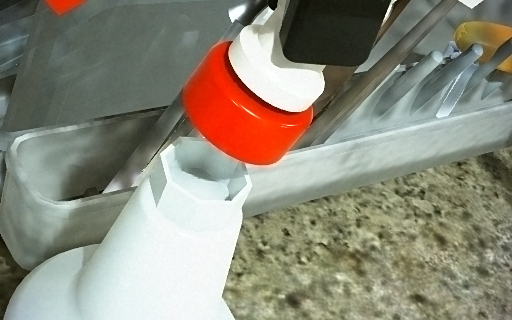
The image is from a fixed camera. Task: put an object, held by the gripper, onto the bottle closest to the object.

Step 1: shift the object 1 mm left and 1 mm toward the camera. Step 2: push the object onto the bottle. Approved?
No. Tilt the object's rear end 11.3° left and 5.3° toward the camera, pivoting on its lower end. Then make that move, and push it straight on.
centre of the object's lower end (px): (235, 118)
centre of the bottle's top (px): (206, 169)
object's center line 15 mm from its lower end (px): (265, 80)
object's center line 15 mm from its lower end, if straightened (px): (254, 77)
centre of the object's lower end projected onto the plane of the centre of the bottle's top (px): (212, 169)
